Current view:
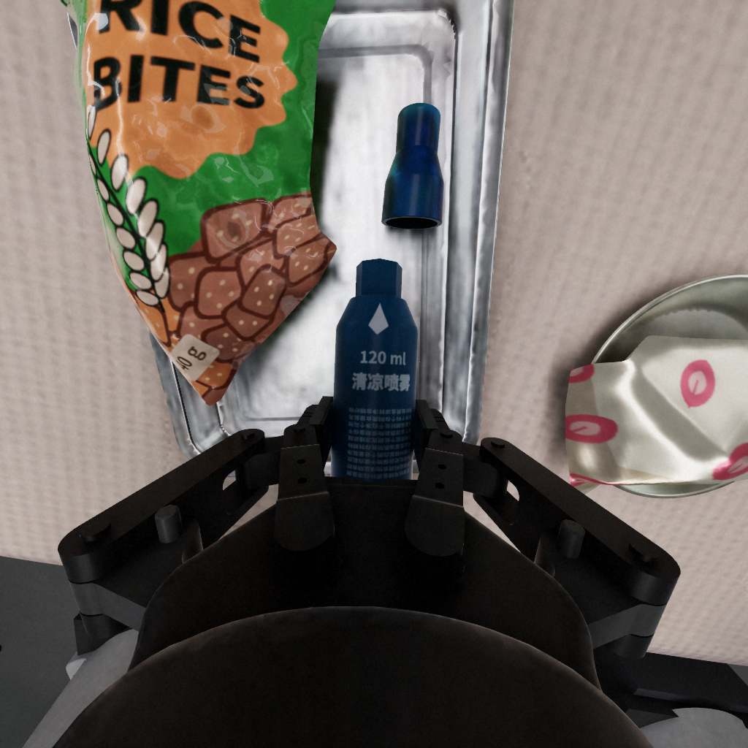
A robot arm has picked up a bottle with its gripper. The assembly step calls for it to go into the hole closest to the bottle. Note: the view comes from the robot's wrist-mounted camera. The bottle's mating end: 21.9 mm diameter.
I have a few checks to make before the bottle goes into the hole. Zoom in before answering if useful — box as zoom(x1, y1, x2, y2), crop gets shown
zoom(270, 180, 520, 430)
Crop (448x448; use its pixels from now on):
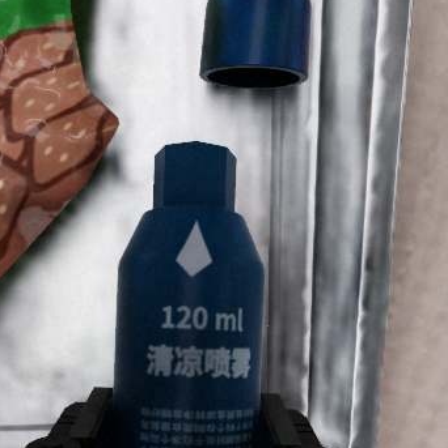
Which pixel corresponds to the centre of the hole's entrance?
(253, 78)
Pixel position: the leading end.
(195, 156)
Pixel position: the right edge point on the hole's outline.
(299, 80)
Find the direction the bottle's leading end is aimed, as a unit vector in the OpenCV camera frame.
[0.04, -1.00, -0.01]
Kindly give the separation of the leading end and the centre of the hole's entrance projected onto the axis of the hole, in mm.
20 mm
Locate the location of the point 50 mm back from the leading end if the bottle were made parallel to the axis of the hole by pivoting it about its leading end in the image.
(187, 325)
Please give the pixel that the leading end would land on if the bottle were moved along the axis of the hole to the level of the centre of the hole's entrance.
(199, 78)
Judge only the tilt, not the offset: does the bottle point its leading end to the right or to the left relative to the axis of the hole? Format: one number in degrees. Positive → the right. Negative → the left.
-1
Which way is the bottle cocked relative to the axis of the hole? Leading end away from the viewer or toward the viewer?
away
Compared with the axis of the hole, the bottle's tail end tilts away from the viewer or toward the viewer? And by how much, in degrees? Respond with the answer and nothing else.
toward, 16 degrees
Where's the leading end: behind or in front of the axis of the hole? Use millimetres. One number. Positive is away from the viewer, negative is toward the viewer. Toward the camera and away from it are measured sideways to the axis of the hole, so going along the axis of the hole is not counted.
2
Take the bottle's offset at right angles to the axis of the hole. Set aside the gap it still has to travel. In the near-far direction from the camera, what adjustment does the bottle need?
Move it nearer the camera.
